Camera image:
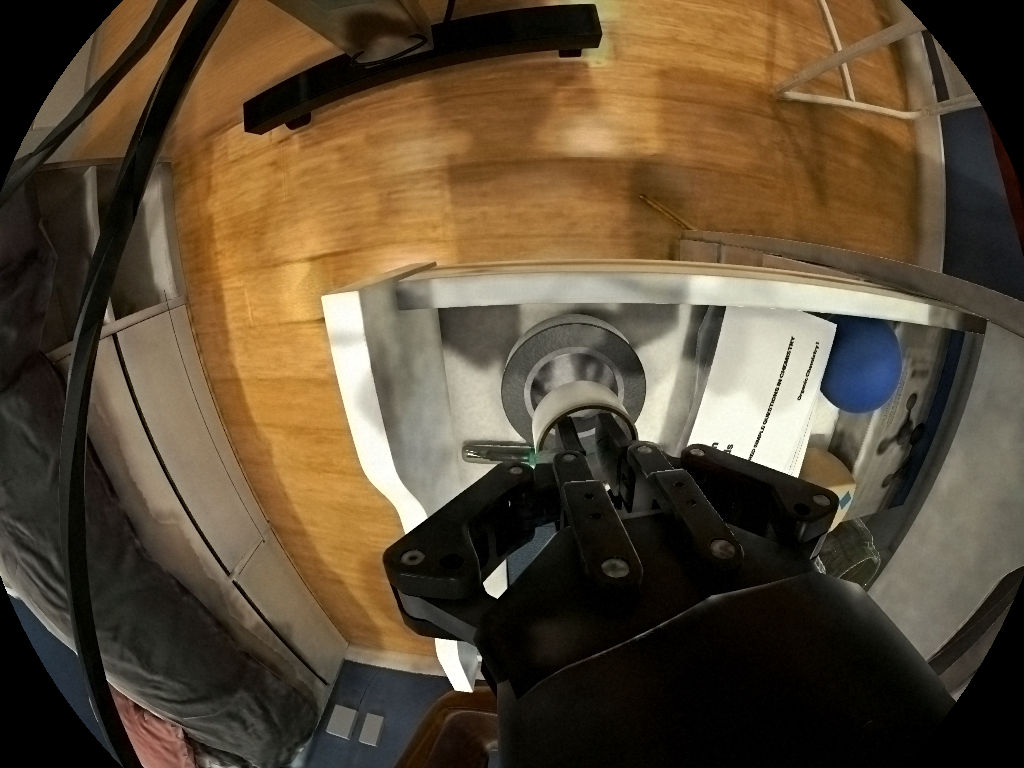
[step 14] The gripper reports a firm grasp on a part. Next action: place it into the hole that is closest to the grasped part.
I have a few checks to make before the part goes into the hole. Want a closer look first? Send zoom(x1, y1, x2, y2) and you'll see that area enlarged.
zoom(460, 310, 660, 510)
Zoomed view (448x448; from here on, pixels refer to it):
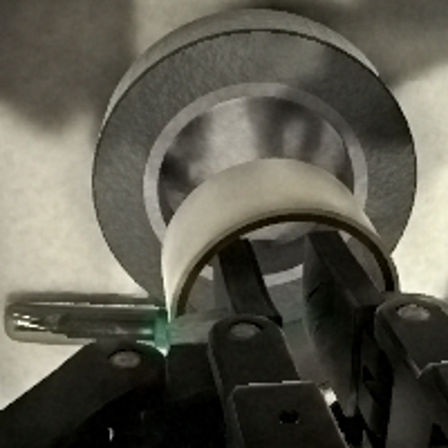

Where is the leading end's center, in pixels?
(266, 255)

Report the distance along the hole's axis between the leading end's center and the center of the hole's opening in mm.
31 mm

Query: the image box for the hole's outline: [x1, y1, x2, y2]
[157, 96, 353, 275]

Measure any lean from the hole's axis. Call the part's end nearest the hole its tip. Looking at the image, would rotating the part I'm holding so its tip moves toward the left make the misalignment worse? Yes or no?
Yes

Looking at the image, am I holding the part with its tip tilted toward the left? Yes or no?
Yes

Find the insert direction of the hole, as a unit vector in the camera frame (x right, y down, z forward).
[0.08, -0.40, 0.91]

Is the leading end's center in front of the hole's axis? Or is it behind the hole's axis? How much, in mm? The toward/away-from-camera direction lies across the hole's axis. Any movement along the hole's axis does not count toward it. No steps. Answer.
1 mm behind

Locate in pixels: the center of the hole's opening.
(256, 190)

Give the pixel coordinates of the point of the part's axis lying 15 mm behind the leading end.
(279, 292)

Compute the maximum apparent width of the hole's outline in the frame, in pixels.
197

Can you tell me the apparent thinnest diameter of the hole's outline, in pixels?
178

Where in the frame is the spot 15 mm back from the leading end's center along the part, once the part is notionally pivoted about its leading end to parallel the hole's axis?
(271, 293)

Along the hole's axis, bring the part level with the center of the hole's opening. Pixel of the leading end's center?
(257, 193)
